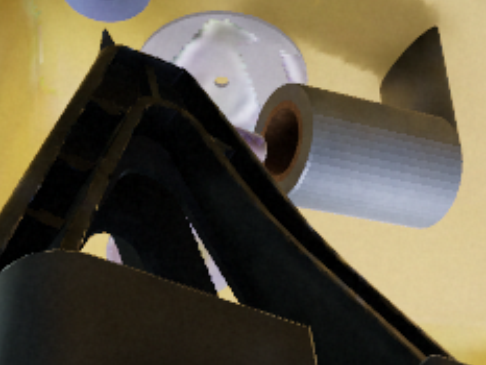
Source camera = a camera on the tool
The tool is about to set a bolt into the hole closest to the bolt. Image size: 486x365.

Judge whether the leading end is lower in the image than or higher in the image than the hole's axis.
Lower

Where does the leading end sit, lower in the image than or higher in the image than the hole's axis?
Lower

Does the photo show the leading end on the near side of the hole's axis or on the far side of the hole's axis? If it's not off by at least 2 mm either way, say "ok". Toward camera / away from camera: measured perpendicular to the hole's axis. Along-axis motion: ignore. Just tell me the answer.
Near side

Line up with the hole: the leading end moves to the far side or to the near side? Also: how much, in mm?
Far side, 7 mm

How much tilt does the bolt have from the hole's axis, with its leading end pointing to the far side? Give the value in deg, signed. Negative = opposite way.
0
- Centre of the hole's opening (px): (280, 141)
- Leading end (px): (257, 155)
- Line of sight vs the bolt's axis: 61°
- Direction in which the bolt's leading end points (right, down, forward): [0.83, 0.34, 0.45]
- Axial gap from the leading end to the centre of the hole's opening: 7 mm
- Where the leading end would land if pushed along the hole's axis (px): (297, 163)
